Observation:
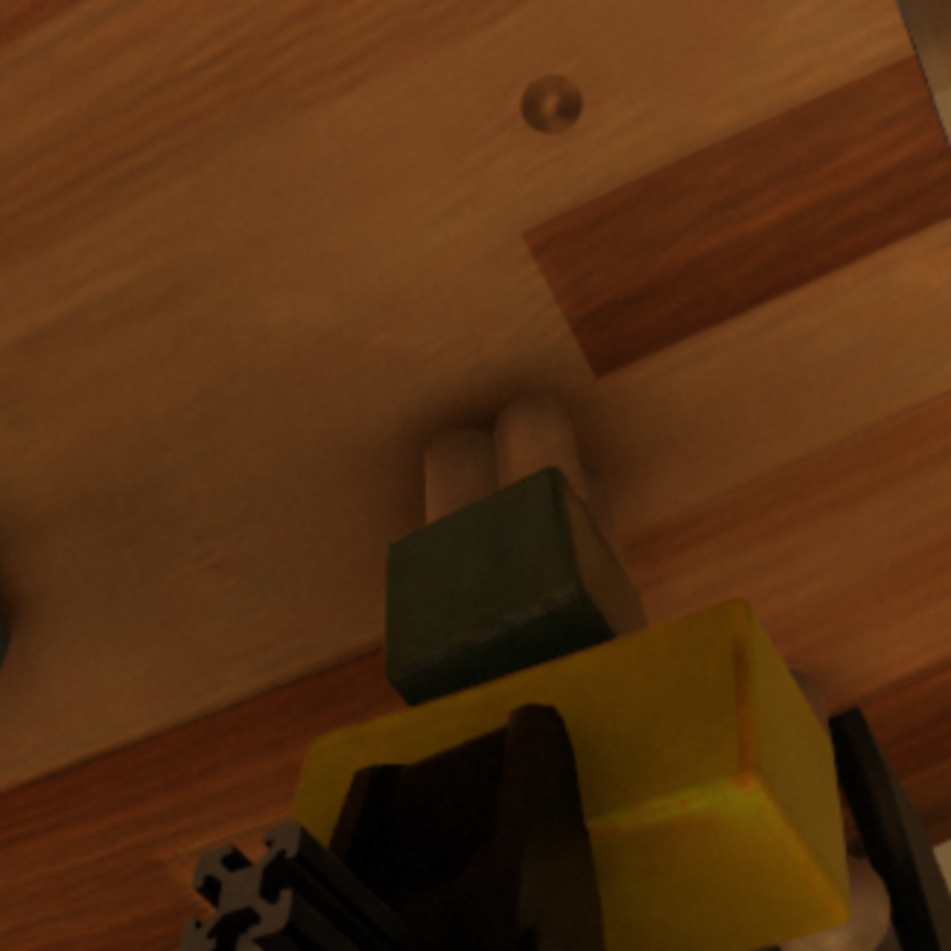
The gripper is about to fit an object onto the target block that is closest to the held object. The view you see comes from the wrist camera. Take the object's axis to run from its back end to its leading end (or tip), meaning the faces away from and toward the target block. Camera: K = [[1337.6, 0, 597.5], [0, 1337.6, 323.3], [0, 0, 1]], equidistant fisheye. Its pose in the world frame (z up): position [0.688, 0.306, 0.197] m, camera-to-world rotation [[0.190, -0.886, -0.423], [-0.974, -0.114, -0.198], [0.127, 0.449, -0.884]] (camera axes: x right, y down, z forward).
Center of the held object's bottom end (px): (566, 742)
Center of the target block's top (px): (532, 706)
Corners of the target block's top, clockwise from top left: (378, 676), (581, 585), (677, 730), (490, 809)
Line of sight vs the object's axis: 47.5 degrees
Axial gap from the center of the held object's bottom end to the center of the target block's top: 7.6 mm
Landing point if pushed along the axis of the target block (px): (560, 702)
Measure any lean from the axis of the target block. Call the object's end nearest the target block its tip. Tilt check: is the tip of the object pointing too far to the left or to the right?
right
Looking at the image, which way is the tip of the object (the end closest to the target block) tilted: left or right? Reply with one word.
right
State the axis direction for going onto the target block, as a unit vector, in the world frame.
[0.00, 0.00, -1.00]
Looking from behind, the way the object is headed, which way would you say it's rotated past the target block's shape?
Counterclockwise.
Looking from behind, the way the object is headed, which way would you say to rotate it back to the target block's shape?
Clockwise.
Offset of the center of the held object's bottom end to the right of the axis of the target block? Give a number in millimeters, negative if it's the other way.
+3.6
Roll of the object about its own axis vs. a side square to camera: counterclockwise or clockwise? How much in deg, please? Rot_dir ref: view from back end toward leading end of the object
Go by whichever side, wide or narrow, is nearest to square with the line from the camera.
31.3 degrees counterclockwise
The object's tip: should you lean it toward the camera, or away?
away
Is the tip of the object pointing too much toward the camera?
Yes
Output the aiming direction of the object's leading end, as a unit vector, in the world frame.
[0.08, -0.16, -0.98]
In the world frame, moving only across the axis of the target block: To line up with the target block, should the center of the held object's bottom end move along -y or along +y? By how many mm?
3.4 mm +y
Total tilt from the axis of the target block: 10.0 degrees
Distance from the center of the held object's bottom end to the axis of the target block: 3.6 mm
